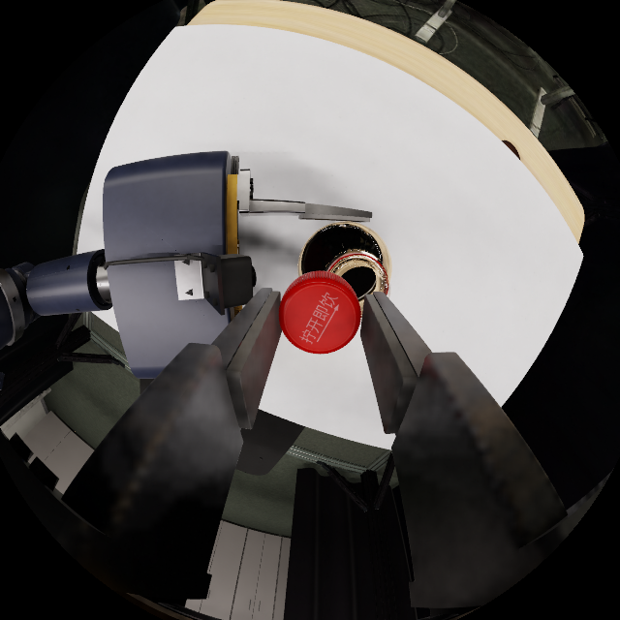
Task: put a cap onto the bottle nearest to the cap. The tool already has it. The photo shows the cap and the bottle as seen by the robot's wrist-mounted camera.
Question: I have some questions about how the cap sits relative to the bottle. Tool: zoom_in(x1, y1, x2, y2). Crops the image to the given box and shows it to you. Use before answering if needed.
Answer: zoom_in(200, 200, 450, 450)
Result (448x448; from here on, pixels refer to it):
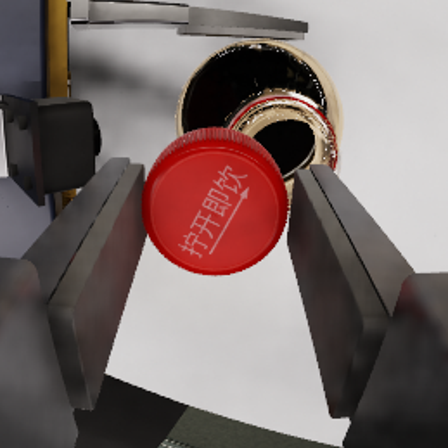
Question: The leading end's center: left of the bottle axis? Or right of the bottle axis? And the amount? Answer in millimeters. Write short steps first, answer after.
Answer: Leading end at [214, 193], bottle at [289, 166]
Gap along the axis ≈ 4.8 mm
Pushed straight on, it lands at [214, 186]
Its miss has a component of 77.4 px left
Scale that way ≈ 4.33 px/mm
Offset = 77.4 / 4.33 = 17.9 mm
Answer: 17.9 mm left
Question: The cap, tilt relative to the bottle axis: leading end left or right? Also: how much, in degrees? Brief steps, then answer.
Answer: Leading end at [214, 193]
10 mm back along its center line: [214, 209]
If it were straight, that would be at [215, 209]
The difference has a component of 0.5 px left
At about 5.01 px/mm, that's 0.5 / 5.01 = 0.1 mm
Its tail end leans asin(0.1 / 10) = 1° that way, so its leading end points right
Answer: 1° right
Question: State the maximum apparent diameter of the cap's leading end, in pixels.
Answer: 134
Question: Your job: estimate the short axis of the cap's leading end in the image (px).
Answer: 126
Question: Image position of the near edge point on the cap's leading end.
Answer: [192, 130]
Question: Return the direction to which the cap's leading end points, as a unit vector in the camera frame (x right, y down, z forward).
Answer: [0.04, -0.33, 0.94]
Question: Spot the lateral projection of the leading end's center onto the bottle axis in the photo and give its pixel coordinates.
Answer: [293, 172]
